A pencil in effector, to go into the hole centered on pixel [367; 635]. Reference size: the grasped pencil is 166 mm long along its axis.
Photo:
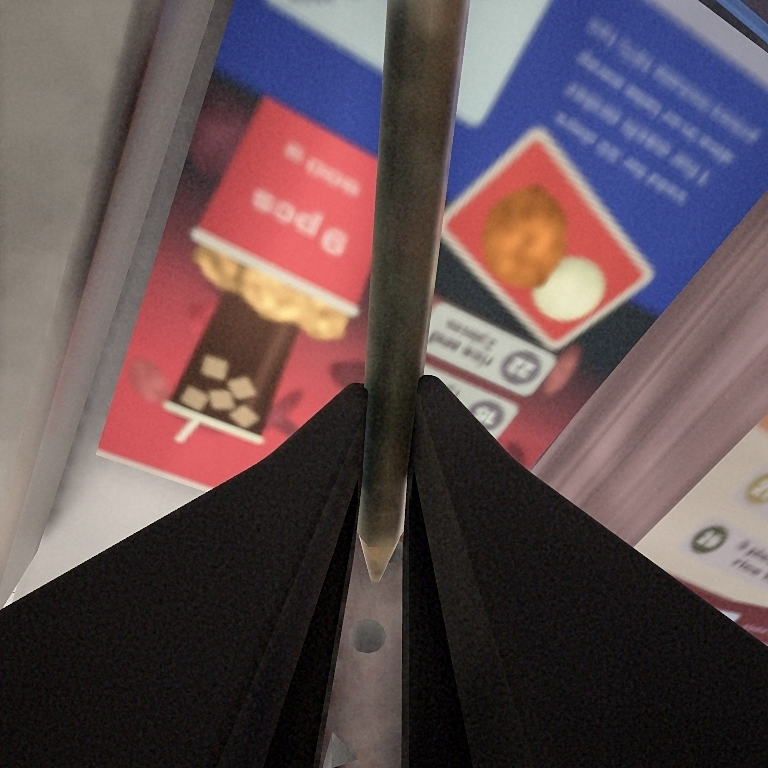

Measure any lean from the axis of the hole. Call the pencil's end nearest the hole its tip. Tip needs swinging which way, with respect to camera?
Away from the camera.

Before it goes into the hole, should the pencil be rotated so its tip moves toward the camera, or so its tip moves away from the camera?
It should be rotated so its tip moves away from the camera.

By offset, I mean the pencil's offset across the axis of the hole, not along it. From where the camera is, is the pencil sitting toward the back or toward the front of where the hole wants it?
back

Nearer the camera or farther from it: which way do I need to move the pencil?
Nearer the camera.

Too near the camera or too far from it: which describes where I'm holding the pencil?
Too far from it.
